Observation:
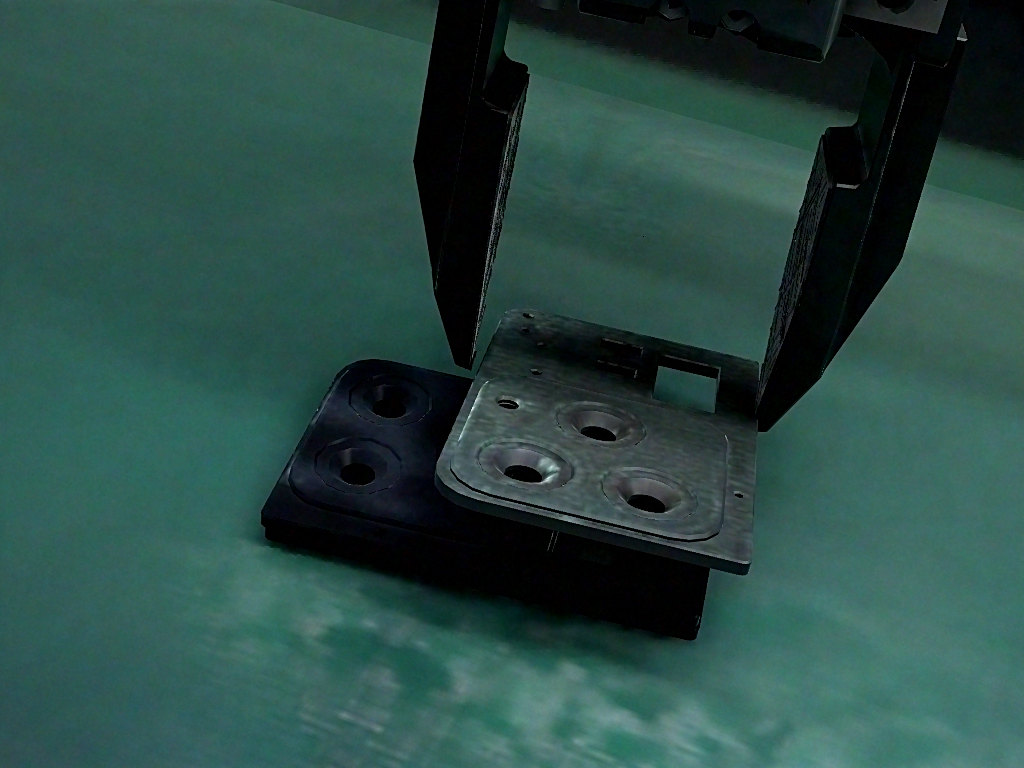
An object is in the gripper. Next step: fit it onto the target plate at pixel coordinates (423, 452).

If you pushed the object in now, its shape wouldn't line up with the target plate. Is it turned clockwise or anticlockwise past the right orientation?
It's turned anticlockwise past it.
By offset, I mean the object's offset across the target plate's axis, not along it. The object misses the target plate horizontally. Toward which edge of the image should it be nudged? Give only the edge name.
left
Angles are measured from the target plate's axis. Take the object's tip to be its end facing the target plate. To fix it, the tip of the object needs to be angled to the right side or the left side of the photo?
It needs to be angled to the right side.
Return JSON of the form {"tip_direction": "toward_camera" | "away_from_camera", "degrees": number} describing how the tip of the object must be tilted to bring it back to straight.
{"tip_direction": "away_from_camera", "degrees": 10}
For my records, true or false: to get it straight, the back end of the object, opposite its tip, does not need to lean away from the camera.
True
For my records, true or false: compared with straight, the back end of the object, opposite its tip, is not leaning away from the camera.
False
